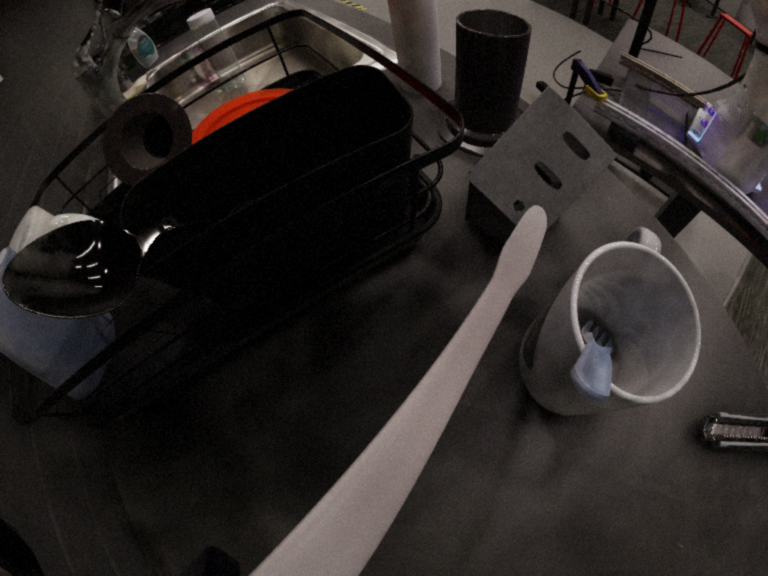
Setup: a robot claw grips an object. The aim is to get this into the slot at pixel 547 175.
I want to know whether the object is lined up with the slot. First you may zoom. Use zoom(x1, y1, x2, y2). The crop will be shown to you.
zoom(450, 110, 620, 280)
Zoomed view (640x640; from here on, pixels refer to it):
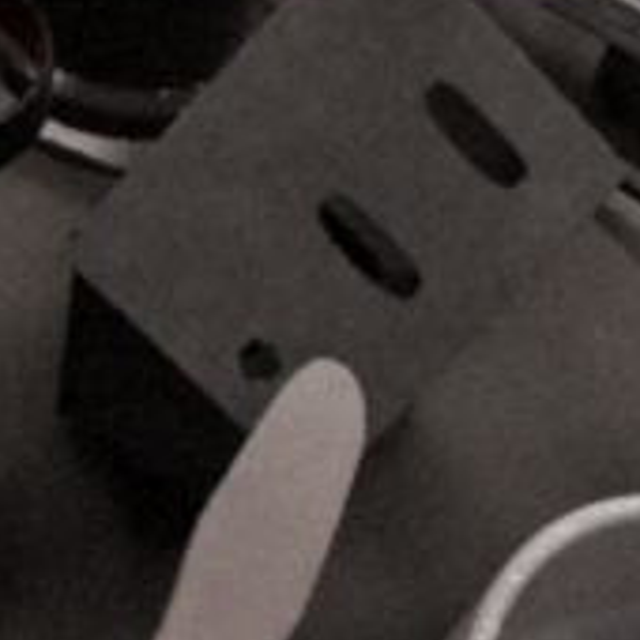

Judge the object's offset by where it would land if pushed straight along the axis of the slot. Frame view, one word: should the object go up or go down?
up

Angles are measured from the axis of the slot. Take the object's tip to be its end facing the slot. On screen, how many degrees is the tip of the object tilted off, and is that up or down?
14°, up

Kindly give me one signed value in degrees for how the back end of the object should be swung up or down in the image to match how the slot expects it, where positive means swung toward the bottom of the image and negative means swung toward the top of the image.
-14°

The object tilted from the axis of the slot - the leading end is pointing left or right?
Right

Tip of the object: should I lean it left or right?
Left.

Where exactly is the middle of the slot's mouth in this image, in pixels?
(368, 247)

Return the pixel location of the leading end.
(345, 373)

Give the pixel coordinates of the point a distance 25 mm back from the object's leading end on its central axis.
(315, 437)

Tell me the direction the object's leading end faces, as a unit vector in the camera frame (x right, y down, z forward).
[0.54, -0.51, 0.67]

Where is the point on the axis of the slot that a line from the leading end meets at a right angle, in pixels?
(381, 250)

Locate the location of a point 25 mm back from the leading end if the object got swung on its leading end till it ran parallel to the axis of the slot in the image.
(374, 399)

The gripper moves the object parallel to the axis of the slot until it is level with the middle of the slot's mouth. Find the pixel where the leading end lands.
(334, 364)

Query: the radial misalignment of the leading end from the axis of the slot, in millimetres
19
